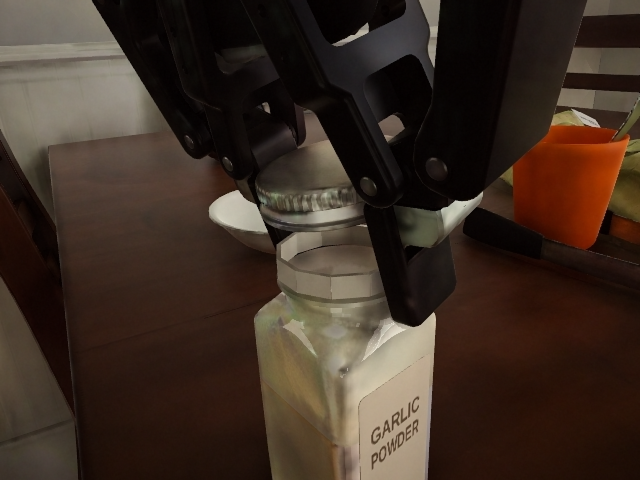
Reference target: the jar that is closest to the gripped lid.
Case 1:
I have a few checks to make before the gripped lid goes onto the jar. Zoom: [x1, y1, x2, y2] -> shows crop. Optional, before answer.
[210, 70, 500, 360]
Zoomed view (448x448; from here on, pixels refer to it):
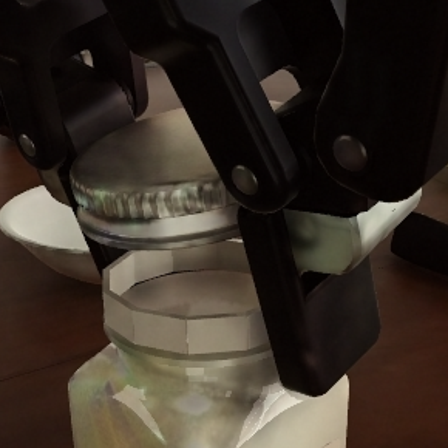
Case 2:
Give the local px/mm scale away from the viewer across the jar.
2.1
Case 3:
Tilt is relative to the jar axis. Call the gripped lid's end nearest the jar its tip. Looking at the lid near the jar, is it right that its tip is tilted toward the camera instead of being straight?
No
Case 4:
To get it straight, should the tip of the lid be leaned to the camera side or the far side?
Lean it 6° to the camera side.
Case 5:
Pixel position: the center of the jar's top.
(203, 272)
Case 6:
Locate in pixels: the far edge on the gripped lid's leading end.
(197, 150)
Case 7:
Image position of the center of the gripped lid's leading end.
(200, 192)
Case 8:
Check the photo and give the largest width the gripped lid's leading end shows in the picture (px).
252
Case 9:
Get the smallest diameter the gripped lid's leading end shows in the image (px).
98
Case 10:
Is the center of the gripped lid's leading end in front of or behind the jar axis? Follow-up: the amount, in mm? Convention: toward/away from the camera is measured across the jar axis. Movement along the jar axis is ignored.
0.0 mm
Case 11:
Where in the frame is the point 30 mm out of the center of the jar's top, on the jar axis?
(198, 111)
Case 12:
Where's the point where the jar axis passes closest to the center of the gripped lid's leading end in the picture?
(201, 192)
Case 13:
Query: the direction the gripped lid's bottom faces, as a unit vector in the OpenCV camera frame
[0.21, 0.86, 0.46]
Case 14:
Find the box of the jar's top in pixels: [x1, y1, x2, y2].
[102, 237, 307, 318]
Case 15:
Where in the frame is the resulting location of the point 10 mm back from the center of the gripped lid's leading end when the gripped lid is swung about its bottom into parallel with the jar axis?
(198, 137)
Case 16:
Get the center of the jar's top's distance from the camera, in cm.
14.2 cm
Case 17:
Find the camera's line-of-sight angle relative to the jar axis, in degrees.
67
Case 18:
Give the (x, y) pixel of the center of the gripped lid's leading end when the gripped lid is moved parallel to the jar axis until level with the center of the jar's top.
(202, 272)
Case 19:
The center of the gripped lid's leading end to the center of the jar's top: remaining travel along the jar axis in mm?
15.5 mm
